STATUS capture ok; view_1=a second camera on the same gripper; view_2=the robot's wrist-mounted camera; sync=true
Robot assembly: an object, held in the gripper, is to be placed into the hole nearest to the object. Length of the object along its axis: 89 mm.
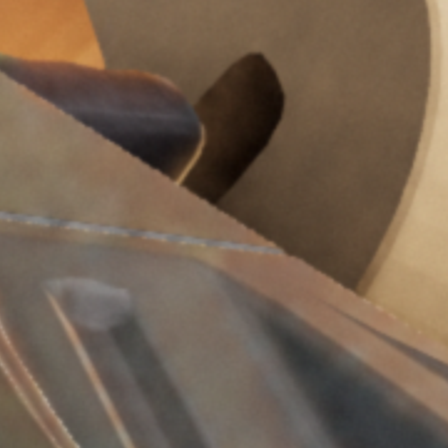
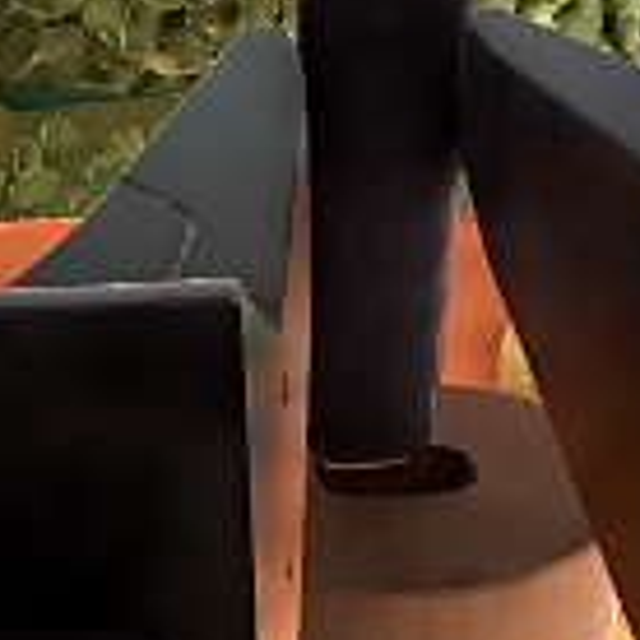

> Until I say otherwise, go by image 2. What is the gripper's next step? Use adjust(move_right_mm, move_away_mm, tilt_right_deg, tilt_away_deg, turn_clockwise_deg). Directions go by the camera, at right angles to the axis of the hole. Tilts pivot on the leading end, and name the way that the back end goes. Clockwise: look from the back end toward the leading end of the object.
adjust(3.2, 0.6, -1, 24, 0)
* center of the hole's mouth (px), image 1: x=214, y=141
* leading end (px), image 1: x=169, y=156
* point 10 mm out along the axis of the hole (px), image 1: x=125, y=95
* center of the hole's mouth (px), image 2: x=395, y=470
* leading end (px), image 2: x=365, y=451
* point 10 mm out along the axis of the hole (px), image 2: x=400, y=385
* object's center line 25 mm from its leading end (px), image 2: x=374, y=281
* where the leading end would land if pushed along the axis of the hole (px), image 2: x=364, y=472
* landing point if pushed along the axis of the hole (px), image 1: x=192, y=167
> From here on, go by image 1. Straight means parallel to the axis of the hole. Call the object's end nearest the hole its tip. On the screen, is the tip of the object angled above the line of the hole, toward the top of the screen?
Yes
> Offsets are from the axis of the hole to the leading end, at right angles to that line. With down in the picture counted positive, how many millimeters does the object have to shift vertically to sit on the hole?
-3 mm
